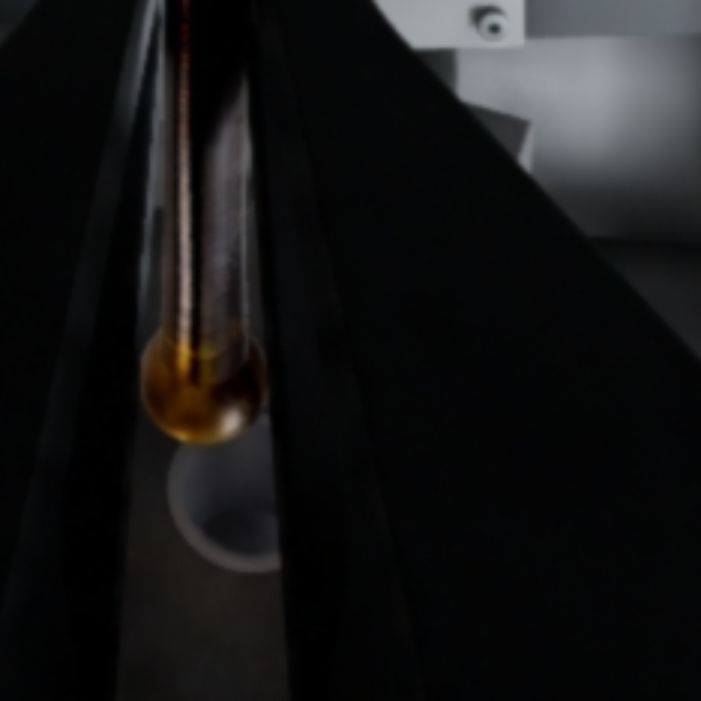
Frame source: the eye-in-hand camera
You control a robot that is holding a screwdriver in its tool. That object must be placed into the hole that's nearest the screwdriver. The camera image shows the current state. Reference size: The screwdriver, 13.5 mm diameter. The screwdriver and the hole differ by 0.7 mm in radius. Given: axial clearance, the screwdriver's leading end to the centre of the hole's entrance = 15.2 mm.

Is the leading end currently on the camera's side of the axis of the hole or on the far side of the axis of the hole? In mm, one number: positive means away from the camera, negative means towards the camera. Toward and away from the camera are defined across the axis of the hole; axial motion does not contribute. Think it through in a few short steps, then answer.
Leading end at (203, 395), hole at (248, 485)
Gap along the axis ≈ 15.2 mm
Pushed straight in, it lands at (203, 523)
Its miss has a component of 40.1 px towards the camera
Scale that way ≈ 9.1 px/mm
Offset = 40.1 / 9.1 = 4.4 mm
=> -4.4
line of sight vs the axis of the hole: 43°
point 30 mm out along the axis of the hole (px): (249, 237)
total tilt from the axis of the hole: 0°
